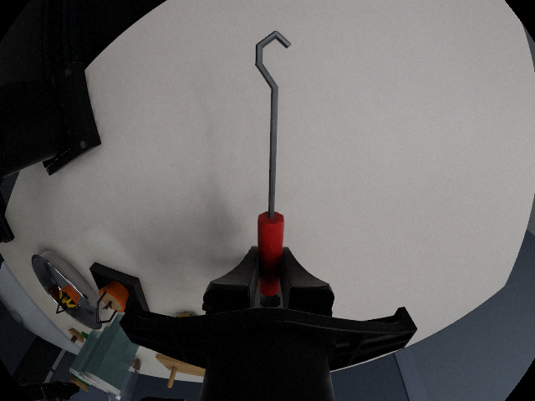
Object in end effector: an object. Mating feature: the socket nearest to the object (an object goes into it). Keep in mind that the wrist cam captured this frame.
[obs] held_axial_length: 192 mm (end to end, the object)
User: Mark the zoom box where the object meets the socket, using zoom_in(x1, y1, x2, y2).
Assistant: zoom_in(220, 230, 330, 340)
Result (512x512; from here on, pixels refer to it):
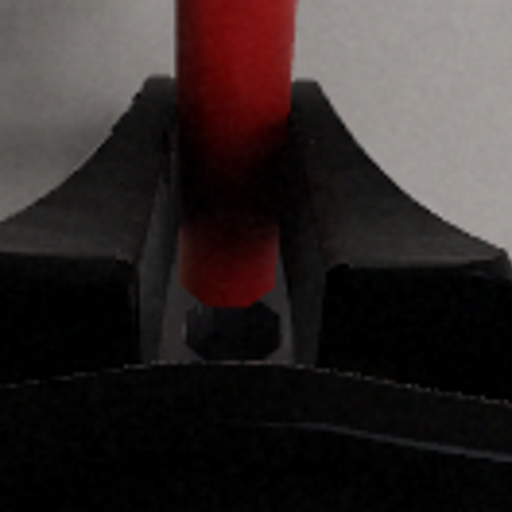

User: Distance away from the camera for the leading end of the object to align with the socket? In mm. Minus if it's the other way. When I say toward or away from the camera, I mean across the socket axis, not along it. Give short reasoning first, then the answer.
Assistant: Leading end at [226, 274], socket at [232, 329]
Gap along the axis ≈ 20.4 mm
Pushed straight in, it lands at [222, 338]
Its miss has a component of 9.8 px towards the camera
Scale that way ≈ 3.7 px/mm
Offset = 9.8 / 3.7 = 2.6 mm
=> +2.6

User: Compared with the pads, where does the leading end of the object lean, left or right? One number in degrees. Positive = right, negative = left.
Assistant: 0

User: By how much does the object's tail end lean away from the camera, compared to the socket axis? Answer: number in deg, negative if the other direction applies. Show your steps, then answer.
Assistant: Leading end at [226, 274]
50 mm back along its center line: [233, 70]
If it were straight, that would be at [239, 66]
The difference has a component of 5.1 px towards the camera
At about 3.67 px/mm, that's 5.1 / 3.67 = 1.4 mm
Its tail end leans asin(1.4 / 50) = 2° that way, so its leading end points away from the camera
=> -2

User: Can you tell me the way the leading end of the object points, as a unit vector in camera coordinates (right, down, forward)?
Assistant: [-0.02, 0.90, 0.44]

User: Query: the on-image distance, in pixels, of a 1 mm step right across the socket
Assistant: 4.9

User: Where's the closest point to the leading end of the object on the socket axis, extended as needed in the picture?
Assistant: [237, 264]
